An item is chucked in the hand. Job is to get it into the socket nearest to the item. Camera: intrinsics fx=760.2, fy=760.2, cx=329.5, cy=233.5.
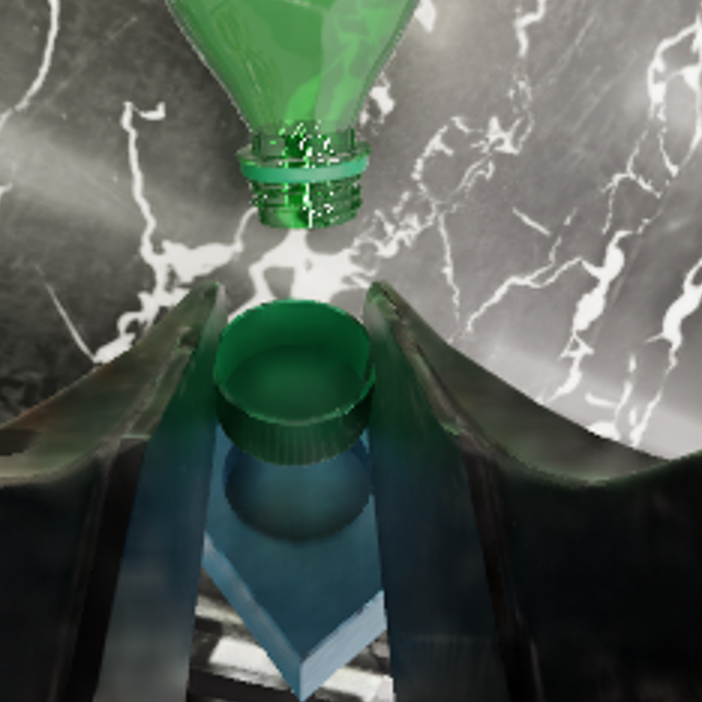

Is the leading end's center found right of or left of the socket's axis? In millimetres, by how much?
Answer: Left, 0.8 mm

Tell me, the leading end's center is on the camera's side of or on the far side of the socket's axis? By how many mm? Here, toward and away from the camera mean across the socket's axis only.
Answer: Camera's side, 9.4 mm
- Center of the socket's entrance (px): (298, 471)
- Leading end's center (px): (294, 402)
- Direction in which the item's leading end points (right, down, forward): [-0.04, 0.78, 0.63]
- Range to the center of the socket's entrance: 18.0 cm
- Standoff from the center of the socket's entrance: 35.0 mm
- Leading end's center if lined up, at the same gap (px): (298, 364)
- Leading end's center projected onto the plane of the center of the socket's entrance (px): (294, 509)
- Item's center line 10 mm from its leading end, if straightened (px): (294, 365)
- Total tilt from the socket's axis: 2°
